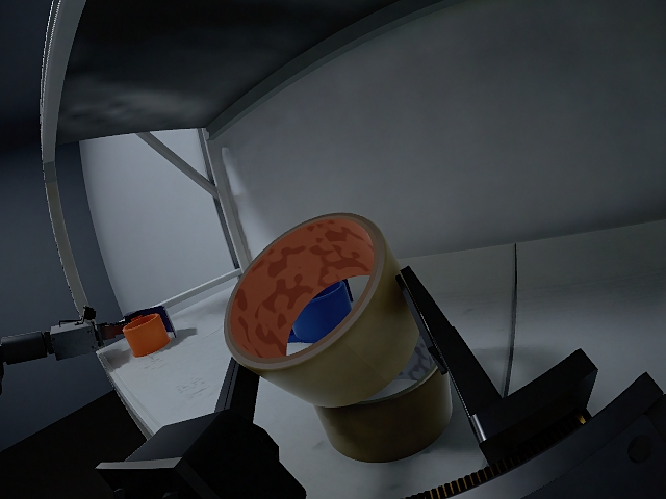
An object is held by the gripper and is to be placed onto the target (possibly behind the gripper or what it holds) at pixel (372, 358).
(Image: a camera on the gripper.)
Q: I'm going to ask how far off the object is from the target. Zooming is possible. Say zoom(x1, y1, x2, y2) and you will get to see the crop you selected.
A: zoom(170, 199, 470, 499)
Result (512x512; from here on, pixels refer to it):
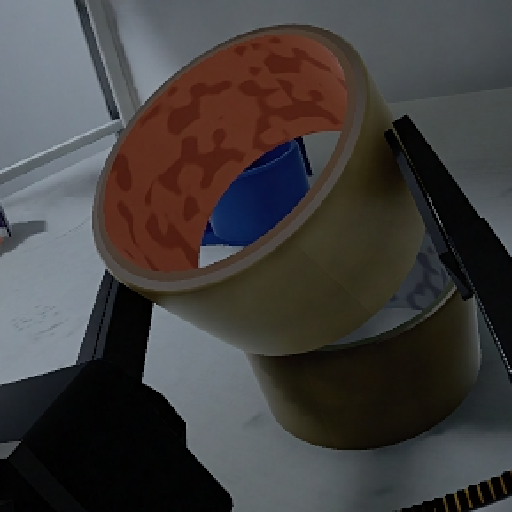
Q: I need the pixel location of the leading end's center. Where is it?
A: (295,225)
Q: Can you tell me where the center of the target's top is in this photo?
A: (345,272)
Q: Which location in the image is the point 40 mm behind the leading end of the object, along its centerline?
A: (226,153)
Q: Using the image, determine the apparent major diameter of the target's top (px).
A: 247 px
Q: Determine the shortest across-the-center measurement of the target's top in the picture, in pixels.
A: 130 px
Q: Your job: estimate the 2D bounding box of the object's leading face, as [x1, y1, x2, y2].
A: [186, 118, 428, 356]
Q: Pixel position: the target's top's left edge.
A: (227,304)
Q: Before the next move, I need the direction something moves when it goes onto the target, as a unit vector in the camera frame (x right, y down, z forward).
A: [0.27, 0.95, 0.15]
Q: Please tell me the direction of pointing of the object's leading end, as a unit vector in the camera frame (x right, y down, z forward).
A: [0.49, 0.66, 0.57]
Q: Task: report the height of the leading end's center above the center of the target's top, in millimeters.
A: 25.0 mm
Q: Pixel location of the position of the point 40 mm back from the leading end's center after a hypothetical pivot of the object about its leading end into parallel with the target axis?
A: (260,107)
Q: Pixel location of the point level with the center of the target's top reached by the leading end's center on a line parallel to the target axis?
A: (315,288)
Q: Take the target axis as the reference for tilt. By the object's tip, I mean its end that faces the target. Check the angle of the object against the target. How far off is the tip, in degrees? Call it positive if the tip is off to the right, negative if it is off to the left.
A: +17°
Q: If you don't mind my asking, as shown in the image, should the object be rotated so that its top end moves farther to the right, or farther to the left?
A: Its top end should move 17° farther to the right.
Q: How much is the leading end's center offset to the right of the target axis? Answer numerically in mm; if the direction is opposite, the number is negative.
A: -11.4
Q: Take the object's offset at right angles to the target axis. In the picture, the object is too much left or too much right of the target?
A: Too much left
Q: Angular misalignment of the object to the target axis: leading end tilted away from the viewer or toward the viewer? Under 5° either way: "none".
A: away
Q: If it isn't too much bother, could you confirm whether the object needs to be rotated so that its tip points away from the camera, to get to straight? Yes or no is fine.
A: No
